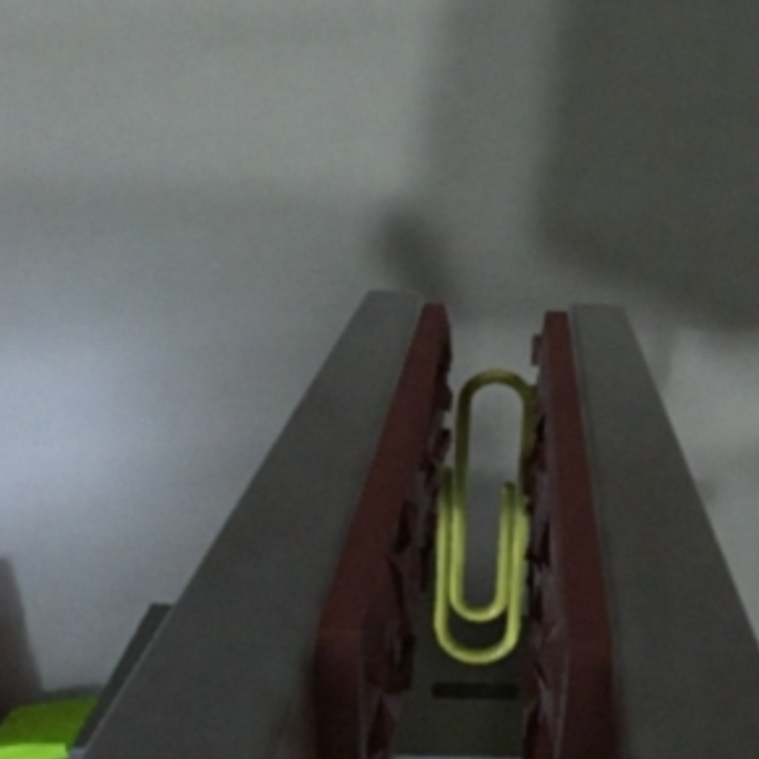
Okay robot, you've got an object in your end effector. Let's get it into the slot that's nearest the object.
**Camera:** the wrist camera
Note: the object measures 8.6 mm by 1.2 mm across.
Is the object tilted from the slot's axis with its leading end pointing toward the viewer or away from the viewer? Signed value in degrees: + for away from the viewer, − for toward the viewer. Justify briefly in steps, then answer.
If it were straight, the object would be seen about 42° from end-on
It's seen about 46° from end-on
Its tail end leans 46 - 42 = 4° away from the viewer, so its leading end points toward the viewer
Answer: -4
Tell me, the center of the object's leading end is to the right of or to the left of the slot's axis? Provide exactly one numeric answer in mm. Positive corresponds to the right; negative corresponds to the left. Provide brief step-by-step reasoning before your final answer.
Leading end at (475, 661), slot at (476, 690)
Gap along the axis ≈ 2.1 mm
Pushed straight in, it lands at (474, 676)
Its miss has a component of 2.7 px to the left
Scale that way ≈ 9.61 px/mm
Offset = 2.7 / 9.61 = 0.3 mm
Answer: -0.3
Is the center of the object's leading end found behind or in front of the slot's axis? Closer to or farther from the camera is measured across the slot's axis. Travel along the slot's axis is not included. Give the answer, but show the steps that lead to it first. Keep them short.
Leading end at (475, 661), slot at (476, 690)
Gap along the axis ≈ 2.1 mm
Pushed straight in, it lands at (474, 676)
Its miss has a component of 14.7 px away from the viewer
Scale that way ≈ 8.05 px/mm
Offset = 14.7 / 8.05 = 1.8 mm
Answer: Behind
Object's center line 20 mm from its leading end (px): (484, 495)
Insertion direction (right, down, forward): [-0.06, 0.92, 0.40]
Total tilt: 4°
